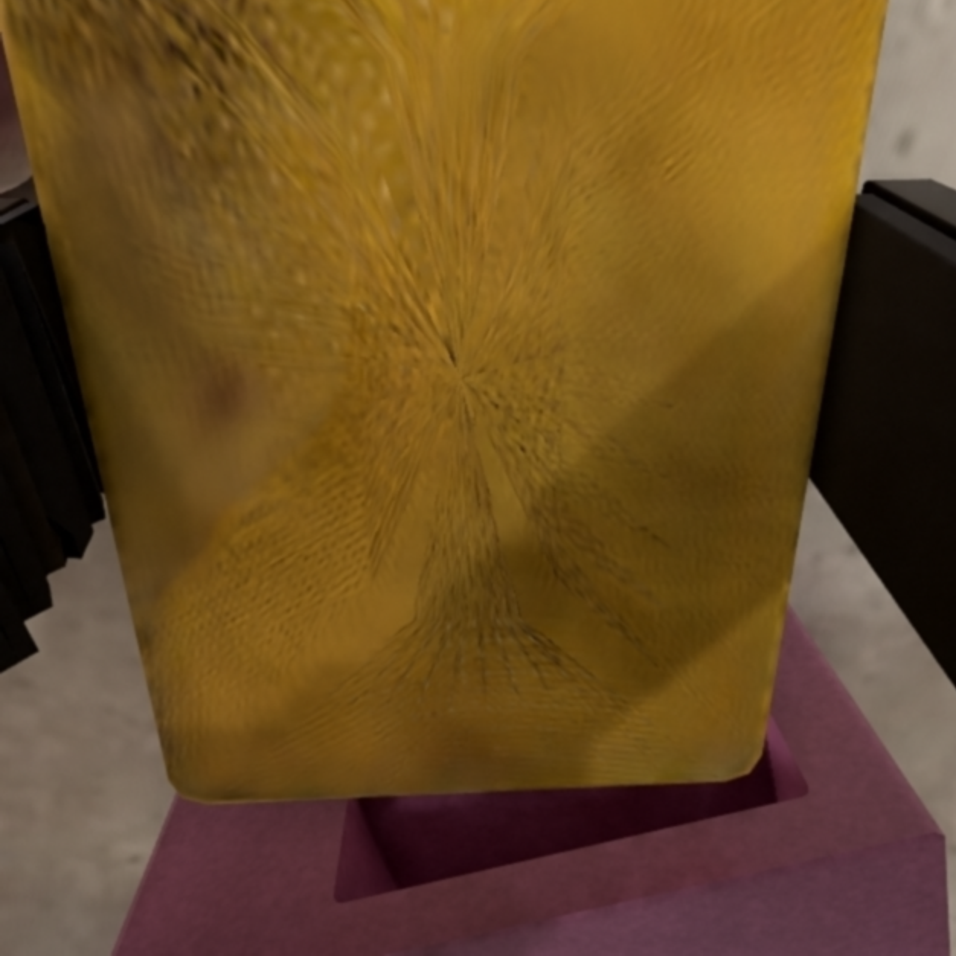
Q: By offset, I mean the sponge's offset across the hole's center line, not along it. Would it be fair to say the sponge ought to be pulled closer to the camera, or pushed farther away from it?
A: pushed
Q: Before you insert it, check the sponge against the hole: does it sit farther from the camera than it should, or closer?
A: Closer
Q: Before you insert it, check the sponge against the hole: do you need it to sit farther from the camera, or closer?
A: Farther
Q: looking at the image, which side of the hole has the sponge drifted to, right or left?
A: left
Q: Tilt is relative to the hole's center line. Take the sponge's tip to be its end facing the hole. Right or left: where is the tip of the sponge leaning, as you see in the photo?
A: left
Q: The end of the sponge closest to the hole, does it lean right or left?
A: It leans left.
